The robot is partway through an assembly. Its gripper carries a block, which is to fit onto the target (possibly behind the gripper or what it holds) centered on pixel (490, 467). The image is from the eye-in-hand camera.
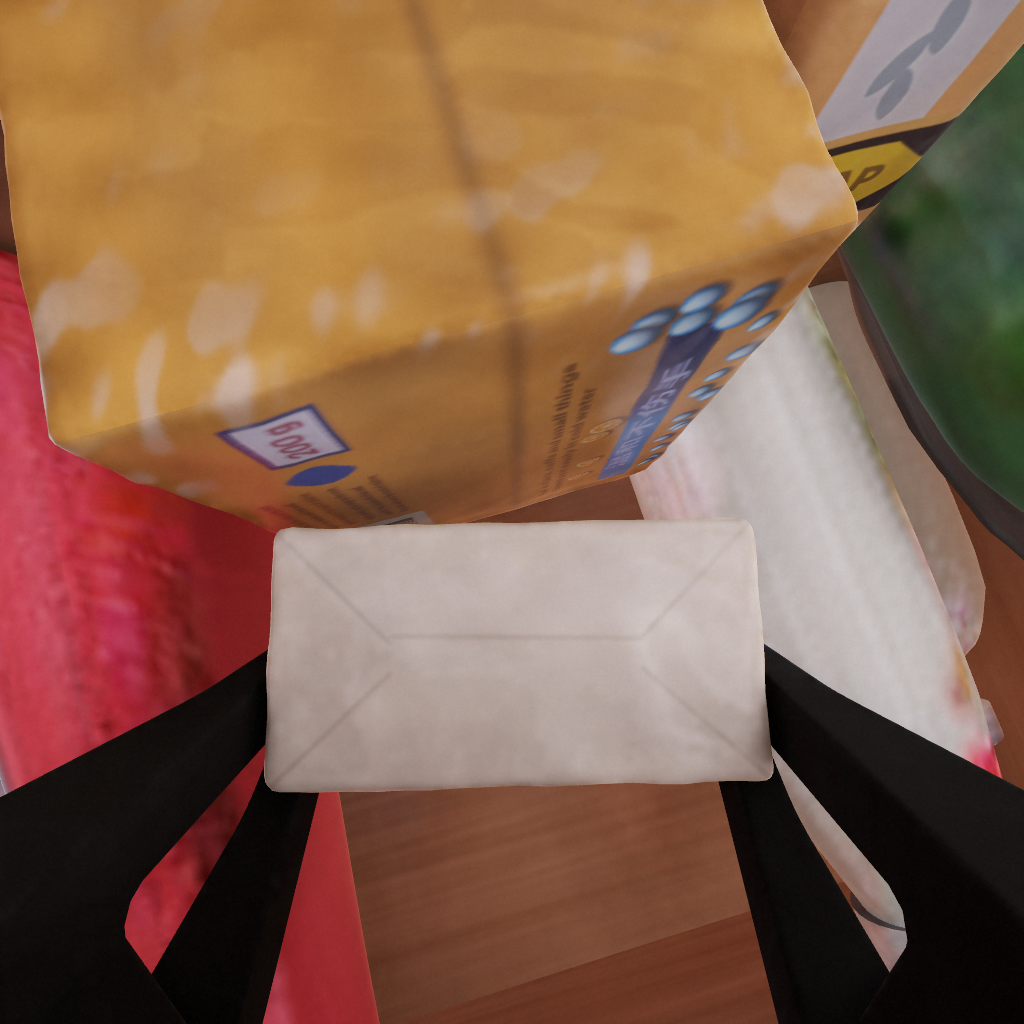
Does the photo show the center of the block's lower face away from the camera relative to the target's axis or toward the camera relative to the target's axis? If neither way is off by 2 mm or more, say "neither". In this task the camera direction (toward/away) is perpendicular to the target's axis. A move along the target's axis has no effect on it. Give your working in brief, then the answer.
Leading end at (513, 540), target at (490, 467)
Gap along the axis ≈ 11.9 mm
Pushed straight on, it lands at (497, 485)
Its miss has a component of 19.3 px away from the camera
Scale that way ≈ 1.26 px/mm
Offset = 19.3 / 1.26 = 15.3 mm
Answer: away
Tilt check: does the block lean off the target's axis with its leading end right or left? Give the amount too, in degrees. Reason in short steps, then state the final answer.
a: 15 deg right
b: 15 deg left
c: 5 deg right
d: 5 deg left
Leading end at (513, 540)
30 mm back along its center line: (517, 692)
If it were straight, that would be at (557, 686)
The difference has a component of 40.8 px left
At about 5.12 px/mm, that's 40.8 / 5.12 = 8.0 mm
Its tail end leans asin(8.0 / 30) = 15° that way, so its leading end points right
Answer: a
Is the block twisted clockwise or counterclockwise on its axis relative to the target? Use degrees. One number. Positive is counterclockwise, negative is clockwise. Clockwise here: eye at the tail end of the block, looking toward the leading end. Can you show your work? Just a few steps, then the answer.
Across its leading end, its midline runs from (342, 544) to (685, 536)
Matched to the target, that would run from (341, 543) to (684, 536)
So it's rolled about 1° counterclockwise
Answer: +1
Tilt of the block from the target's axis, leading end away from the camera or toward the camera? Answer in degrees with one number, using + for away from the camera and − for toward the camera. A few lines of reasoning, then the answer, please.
If it were straight, the block would be seen about 82° from end-on
It's seen about 84° from end-on
Its tail end leans 84 - 82 = 2° away from the camera, so its leading end points toward the camera
Answer: -2
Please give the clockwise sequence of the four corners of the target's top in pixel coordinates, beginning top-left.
(67, 463), (853, 246), (653, 468), (335, 561)
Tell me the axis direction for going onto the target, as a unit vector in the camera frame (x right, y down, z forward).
[-0.29, -0.94, 0.18]
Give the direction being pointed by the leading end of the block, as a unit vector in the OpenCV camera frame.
[-0.02, -0.99, 0.15]
